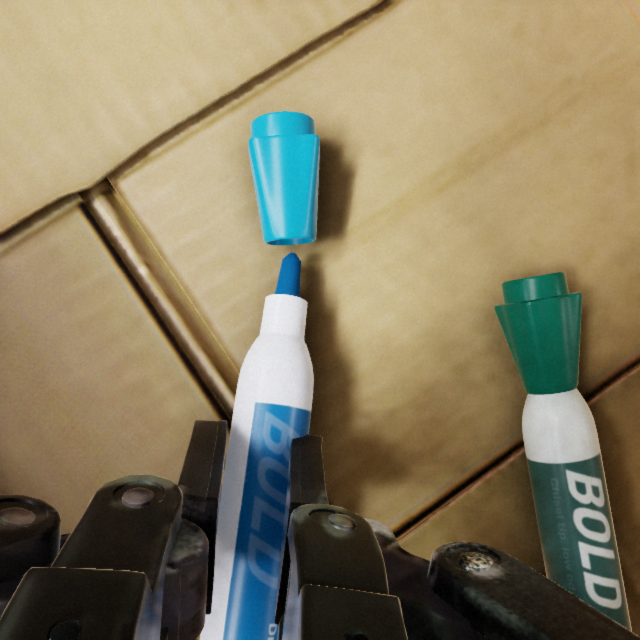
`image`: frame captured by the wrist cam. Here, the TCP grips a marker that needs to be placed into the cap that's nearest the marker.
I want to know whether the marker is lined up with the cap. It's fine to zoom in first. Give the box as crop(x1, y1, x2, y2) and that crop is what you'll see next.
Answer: crop(200, 210, 370, 380)
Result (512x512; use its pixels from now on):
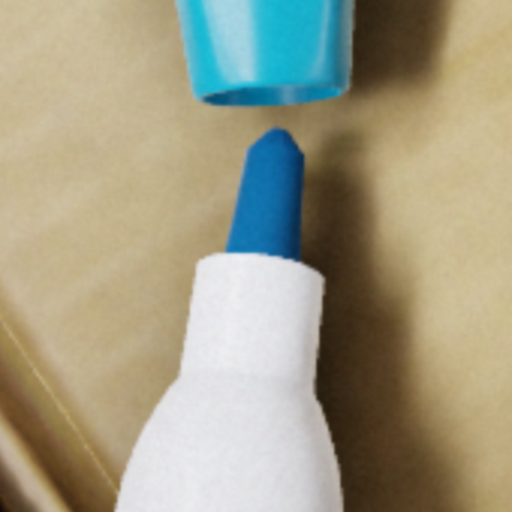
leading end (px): (278, 131)
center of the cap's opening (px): (271, 95)
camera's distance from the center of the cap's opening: 14.2 cm
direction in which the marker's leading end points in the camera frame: [0.11, -0.96, 0.26]
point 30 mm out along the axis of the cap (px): (296, 475)
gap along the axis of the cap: 2.5 mm
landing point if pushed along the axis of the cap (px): (276, 100)
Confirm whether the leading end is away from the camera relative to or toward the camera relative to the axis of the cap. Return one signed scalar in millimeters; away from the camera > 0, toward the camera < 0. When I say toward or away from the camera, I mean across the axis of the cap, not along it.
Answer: 2.9
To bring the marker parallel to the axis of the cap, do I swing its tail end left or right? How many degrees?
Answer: right, 10.3°
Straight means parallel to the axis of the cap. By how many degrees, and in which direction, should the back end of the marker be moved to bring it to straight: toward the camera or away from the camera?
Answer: 14.8°, away from the camera
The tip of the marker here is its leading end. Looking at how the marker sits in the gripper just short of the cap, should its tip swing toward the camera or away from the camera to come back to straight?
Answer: Its tip should swing 14.8° toward the camera.
